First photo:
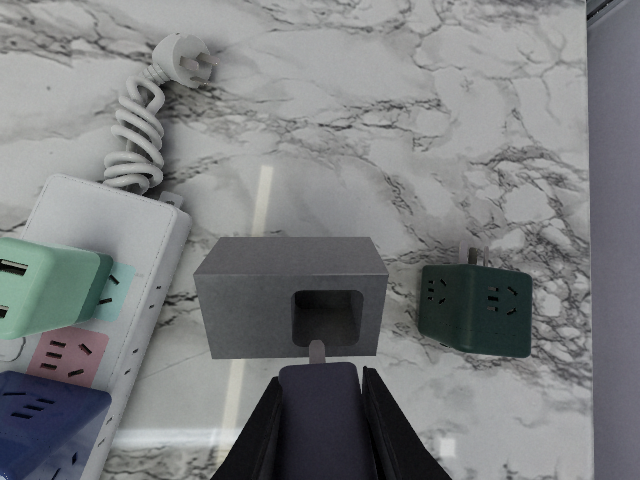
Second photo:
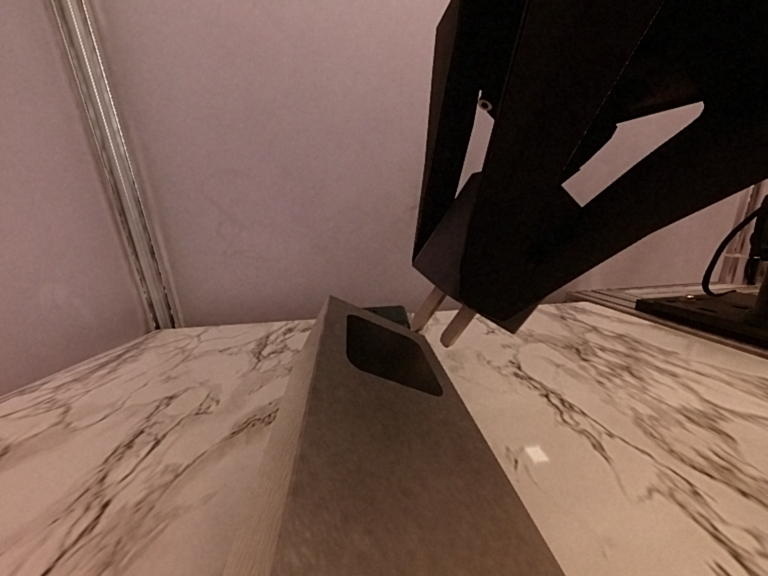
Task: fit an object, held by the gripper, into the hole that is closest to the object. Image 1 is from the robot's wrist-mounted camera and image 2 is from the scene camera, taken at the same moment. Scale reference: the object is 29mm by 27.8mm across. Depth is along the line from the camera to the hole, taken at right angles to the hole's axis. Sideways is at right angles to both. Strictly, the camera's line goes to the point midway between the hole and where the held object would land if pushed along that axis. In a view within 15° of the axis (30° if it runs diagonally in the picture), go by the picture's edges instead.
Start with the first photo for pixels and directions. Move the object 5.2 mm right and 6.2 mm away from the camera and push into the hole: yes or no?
No. That move goes the wrong way. Tilt the object's back end 4° towards the camera, pivoting on its leading end. Roll it 3° clockwise, as seen from its back end. Shift the object 5.2 mm right and 6.2 mm towards the camera. Then slide it straight in.
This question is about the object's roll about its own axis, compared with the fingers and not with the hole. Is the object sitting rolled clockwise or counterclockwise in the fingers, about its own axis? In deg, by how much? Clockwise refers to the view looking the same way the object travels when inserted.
Counterclockwise, 1°
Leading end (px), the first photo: [316, 350]
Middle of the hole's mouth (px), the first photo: [326, 320]
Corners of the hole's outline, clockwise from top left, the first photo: [290, 290], [364, 289], [358, 345], [292, 347]
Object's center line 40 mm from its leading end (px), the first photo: [322, 468]
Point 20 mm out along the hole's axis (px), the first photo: [330, 356]
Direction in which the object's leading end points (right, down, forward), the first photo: [-0.05, -0.48, 0.87]
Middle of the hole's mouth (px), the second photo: [390, 350]
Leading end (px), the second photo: [428, 337]
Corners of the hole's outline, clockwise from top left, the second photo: [346, 311], [417, 341], [448, 400], [346, 365]
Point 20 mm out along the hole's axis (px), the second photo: [420, 301]
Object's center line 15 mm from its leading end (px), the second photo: [456, 299]
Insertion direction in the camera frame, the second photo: [-0.48, 0.85, 0.23]
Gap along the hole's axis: 11.6 mm
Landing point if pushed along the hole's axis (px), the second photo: [410, 365]
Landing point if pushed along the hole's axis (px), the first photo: [316, 330]
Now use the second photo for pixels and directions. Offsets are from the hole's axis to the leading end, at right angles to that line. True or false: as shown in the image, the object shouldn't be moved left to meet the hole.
False
